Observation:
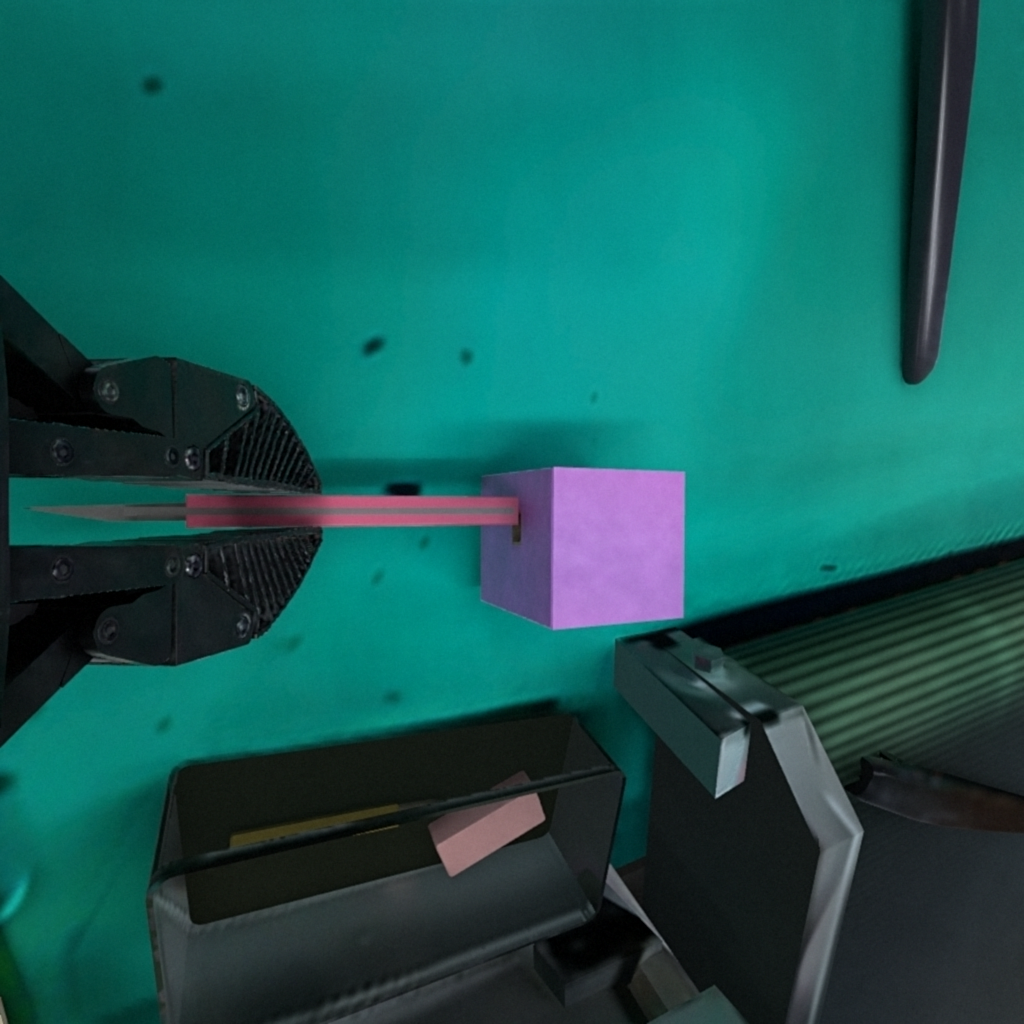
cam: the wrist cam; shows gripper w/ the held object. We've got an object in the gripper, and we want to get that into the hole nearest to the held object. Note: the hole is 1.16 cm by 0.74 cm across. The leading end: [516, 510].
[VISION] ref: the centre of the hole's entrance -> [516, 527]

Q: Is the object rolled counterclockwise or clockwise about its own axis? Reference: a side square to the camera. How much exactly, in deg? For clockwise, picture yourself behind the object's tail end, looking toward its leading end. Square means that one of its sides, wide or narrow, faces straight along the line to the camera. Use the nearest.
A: Clockwise, 1°
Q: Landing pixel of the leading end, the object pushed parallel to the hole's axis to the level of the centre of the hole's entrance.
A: [519, 510]
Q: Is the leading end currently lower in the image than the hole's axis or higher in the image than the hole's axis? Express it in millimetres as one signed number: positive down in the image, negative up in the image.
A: -6.4
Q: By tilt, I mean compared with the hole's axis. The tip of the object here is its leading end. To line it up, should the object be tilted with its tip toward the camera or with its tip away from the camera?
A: Tilt it 3° with its tip away from the camera.
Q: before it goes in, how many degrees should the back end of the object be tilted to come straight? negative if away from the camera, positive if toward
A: +3°
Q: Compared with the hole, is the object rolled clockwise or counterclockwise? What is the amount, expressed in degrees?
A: Clockwise, 1°
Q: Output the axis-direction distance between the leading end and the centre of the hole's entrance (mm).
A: 1.3 mm
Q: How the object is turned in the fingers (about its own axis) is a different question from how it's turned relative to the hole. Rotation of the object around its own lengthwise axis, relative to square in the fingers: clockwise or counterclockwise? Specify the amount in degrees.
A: Clockwise, 1°
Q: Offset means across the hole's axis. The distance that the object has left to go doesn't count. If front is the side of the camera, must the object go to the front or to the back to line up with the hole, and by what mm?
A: To the back, 2.4 mm.
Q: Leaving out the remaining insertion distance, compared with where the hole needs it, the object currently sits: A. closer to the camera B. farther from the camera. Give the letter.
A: A
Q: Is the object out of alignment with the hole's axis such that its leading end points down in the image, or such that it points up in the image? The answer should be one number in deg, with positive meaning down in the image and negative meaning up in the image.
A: 0
